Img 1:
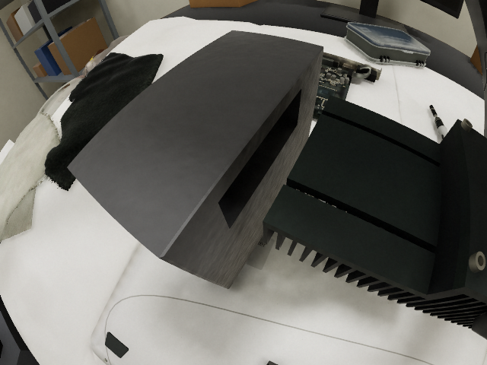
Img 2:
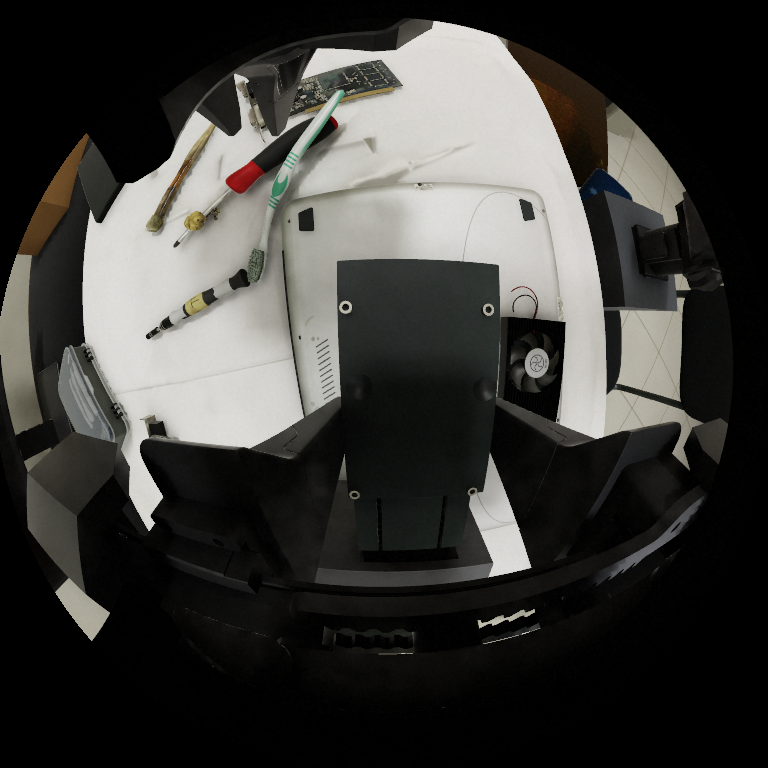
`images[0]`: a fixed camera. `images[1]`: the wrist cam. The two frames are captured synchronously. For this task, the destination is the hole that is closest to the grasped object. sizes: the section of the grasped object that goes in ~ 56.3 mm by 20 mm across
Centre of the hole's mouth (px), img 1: (269, 152)
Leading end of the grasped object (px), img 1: (302, 161)
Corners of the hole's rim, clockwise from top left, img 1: (301, 87), (297, 124), (229, 229), (218, 202)
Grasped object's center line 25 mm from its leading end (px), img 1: (369, 191)
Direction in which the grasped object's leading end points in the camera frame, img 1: [-0.86, -0.39, 0.34]
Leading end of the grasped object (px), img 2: (409, 537)
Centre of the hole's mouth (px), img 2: (408, 549)
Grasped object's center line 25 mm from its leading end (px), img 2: (410, 505)
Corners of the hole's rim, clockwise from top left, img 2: (362, 537), (451, 535), (458, 558), (359, 561)
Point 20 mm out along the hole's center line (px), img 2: (410, 526)
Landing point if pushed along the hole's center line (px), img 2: (408, 551)
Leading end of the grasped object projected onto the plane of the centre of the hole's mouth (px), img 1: (270, 148)
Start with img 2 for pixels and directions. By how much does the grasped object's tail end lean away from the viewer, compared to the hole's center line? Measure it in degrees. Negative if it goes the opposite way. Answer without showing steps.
-1
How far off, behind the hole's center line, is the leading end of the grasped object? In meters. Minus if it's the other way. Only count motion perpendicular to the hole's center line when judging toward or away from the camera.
-0.002
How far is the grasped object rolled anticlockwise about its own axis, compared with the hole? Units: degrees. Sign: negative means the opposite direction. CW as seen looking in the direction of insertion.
0
